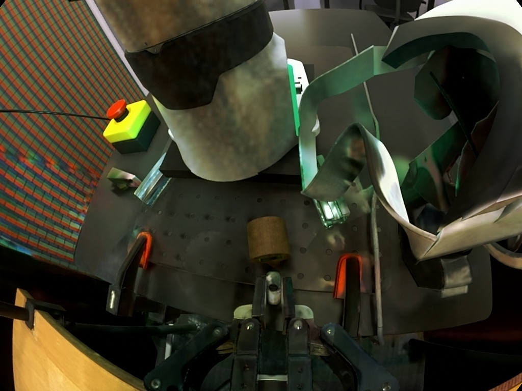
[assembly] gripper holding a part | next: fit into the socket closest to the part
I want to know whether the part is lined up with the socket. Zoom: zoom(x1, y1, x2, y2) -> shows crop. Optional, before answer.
zoom(220, 230, 320, 330)
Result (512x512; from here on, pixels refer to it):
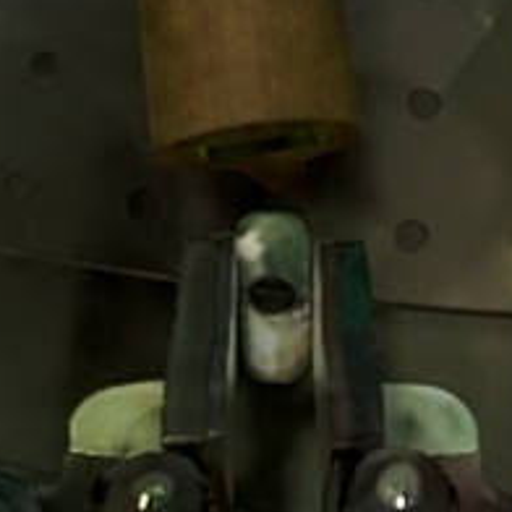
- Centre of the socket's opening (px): (259,147)
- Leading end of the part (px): (270,212)
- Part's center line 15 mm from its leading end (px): (273,310)
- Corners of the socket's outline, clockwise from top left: (195,148), (313,130), (320,144), (208,161)
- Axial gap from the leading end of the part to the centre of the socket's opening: 10 mm
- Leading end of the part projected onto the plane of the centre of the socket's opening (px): (262,151)

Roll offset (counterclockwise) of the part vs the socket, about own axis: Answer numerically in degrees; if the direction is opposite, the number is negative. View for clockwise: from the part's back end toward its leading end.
-9

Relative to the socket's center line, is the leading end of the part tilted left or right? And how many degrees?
6° right

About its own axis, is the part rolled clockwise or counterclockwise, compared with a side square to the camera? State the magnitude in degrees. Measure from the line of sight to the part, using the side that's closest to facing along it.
2° clockwise

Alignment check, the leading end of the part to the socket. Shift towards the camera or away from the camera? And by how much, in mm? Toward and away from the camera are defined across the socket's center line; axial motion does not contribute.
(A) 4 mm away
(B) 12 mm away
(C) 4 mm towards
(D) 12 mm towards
C
